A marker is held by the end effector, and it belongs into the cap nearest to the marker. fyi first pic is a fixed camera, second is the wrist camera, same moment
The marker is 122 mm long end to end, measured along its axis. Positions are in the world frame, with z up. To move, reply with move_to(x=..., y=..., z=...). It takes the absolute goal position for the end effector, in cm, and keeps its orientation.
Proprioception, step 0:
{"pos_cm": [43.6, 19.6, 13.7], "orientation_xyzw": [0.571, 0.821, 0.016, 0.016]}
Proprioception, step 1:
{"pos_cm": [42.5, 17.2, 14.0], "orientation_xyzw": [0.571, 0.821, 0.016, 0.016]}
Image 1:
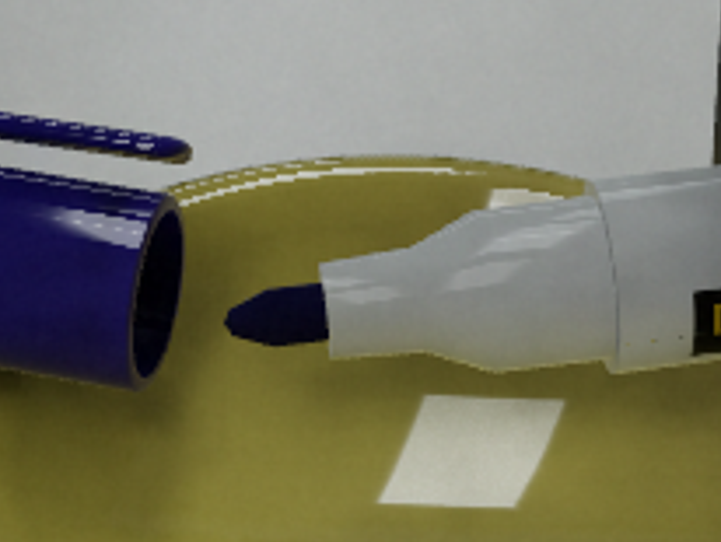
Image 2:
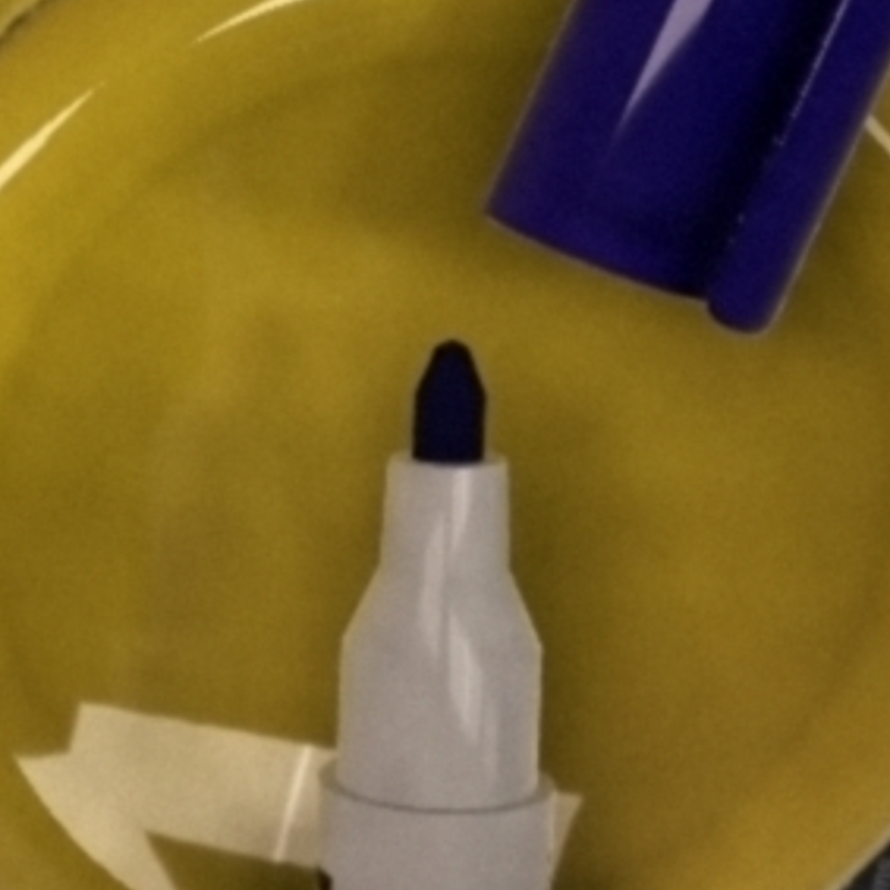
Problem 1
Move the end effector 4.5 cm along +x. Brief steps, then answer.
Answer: Now at [42.5, 17.2, 14.0]
Move by [4.5, 0.0, 0.0]
x: 42.5 + 4.5 = 47.0
y: 17.2 + 0.0 = 17.2
z: 14.0 + 0.0 = 14.0
=> move_to(x=47.0, y=17.2, z=14.0)

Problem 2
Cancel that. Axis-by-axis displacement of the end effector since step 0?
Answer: [-1.1, -2.4, 0.3]
